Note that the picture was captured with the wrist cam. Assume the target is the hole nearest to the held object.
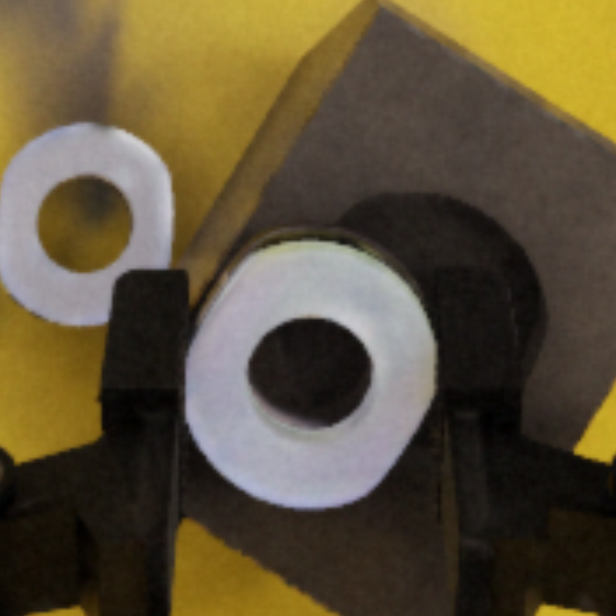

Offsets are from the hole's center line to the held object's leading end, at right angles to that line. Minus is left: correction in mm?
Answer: 11.6 mm
